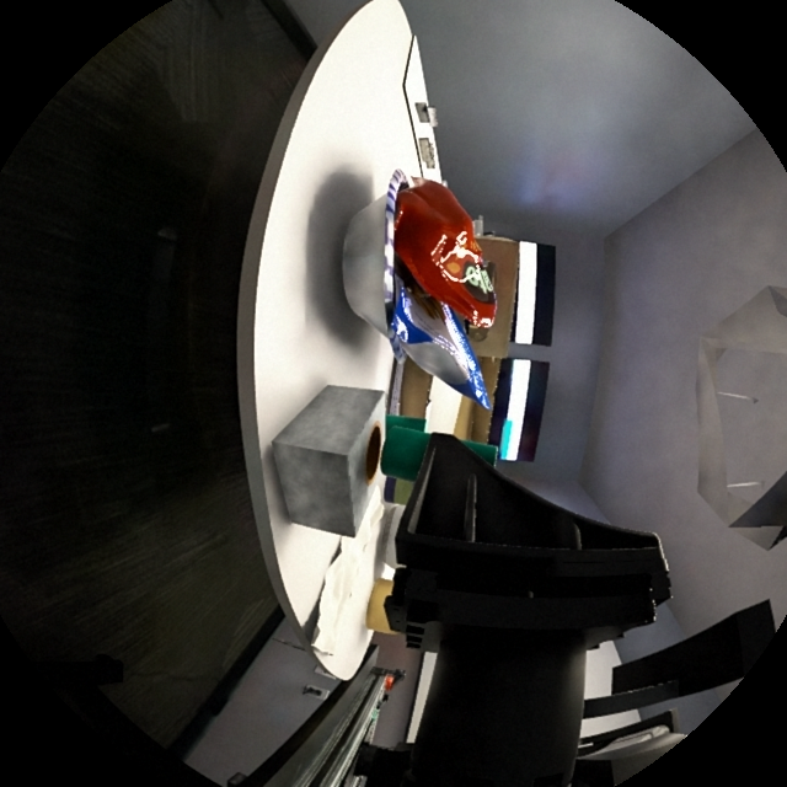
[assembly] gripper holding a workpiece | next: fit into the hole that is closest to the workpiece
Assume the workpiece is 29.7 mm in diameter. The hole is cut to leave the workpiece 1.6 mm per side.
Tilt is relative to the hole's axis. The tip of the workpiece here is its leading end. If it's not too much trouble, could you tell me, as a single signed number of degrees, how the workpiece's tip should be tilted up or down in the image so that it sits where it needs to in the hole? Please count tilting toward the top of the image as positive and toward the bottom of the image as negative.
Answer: -5°
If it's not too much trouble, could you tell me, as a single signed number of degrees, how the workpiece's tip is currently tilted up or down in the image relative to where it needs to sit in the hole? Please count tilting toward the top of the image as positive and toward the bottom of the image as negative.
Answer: +5°
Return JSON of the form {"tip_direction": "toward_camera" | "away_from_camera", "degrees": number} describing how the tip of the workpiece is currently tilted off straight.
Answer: {"tip_direction": "away_from_camera", "degrees": 6}
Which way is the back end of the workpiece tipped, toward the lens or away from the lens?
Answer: Toward the lens
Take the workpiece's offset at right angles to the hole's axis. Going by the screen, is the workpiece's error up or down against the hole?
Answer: The error is up on the screen.
